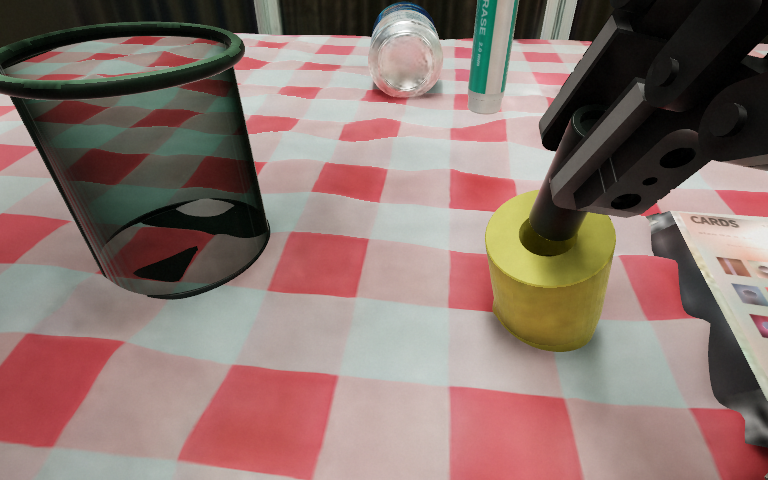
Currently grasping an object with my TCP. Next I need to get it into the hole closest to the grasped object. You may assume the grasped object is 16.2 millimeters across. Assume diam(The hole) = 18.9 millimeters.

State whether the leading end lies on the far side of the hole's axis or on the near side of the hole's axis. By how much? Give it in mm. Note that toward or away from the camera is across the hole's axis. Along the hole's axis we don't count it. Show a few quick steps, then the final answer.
Leading end at (554, 220), hole at (547, 233)
Gap along the axis ≈ 7.1 mm
Pushed straight in, it lands at (553, 234)
Its miss has a component of 0.3 px to the near side
Scale that way ≈ 2.34 px/mm
Offset = 0.3 / 2.34 = 0.1 mm
=> Near side, 0.1 mm

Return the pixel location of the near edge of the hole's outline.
(547, 256)

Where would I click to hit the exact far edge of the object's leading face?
(554, 201)

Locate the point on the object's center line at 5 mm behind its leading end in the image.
(558, 212)

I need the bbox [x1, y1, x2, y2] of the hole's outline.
[518, 212, 577, 256]

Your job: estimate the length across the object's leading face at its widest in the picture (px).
52 px

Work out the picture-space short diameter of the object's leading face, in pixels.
40 px

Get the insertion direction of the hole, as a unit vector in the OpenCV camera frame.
[0.26, 0.60, 0.76]

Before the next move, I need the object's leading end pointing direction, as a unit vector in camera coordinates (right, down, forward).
[0.05, 0.52, 0.85]

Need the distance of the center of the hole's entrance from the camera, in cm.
16.7 cm
